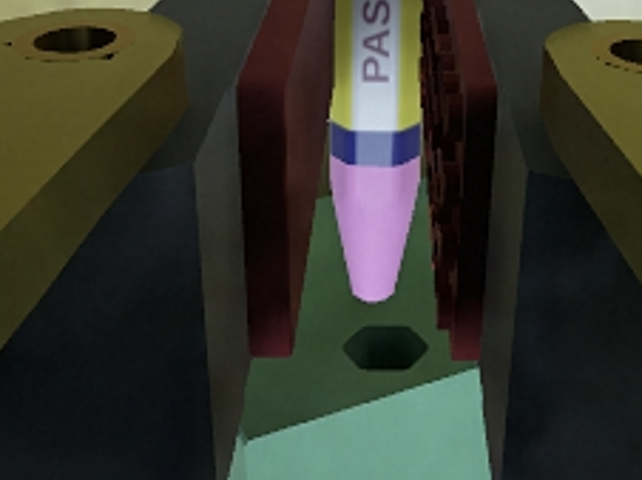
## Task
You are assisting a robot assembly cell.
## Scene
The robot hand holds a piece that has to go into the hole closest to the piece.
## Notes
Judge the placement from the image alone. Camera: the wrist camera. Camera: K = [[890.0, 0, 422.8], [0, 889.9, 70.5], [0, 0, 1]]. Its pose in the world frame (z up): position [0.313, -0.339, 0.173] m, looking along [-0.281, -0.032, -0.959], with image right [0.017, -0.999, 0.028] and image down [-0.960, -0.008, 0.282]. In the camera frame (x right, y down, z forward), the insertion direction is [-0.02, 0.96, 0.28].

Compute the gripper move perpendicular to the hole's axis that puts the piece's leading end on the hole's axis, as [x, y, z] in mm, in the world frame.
[0.0, -1.6, -7.0]
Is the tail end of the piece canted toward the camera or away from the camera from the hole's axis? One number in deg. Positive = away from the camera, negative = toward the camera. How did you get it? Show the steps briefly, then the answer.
Leading end at (372, 295)
30 mm back along its center line: (376, 72)
If it were straight, that would be at (373, 77)
The difference has a component of 5.3 px away from the camera
At about 2.32 px/mm, that's 5.3 / 2.32 = 2.3 mm
Its tail end leans asin(2.3 / 30) = 4° that way, so its leading end points toward the camera
Answer: 4
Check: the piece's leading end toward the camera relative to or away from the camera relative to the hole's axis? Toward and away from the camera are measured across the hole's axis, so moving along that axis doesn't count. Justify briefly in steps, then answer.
Leading end at (372, 295), hole at (385, 347)
Gap along the axis ≈ 12.4 mm
Pushed straight in, it lands at (372, 377)
Its miss has a component of 29.8 px toward the camera
Scale that way ≈ 4.27 px/mm
Offset = 29.8 / 4.27 = 7.0 mm
Answer: Toward
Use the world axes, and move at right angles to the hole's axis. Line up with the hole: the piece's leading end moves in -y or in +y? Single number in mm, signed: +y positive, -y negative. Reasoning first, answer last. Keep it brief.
Move right ≈ 1.7 mm, along [0.00, -1.00, -0.02]
Move away from the camera ≈ 7.0 mm, along [0.00, 0.02, -1.00]
y: 1.7 × -1.0 + 7.0 × 0.02 = -1.6 mm
Answer: -1.6
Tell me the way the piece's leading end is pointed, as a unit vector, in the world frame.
[-1.00, 0.01, 0.08]
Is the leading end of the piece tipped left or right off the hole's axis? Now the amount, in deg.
Left, 1°
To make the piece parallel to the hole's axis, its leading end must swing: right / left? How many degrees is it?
Right, 1°
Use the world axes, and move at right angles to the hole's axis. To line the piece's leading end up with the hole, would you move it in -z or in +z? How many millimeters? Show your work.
Move right ≈ 1.7 mm, along [0.00, -1.00, -0.02]
Move away from the camera ≈ 7.0 mm, along [0.00, 0.02, -1.00]
z: 1.7 × -0.02 + 7.0 × -1.0 = -7.0 mm
Answer: -z, 7.0 mm
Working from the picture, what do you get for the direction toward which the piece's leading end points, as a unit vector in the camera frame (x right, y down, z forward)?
[-0.03, 0.98, 0.21]
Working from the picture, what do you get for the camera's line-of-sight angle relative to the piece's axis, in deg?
64°
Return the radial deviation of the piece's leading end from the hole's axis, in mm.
7.2 mm
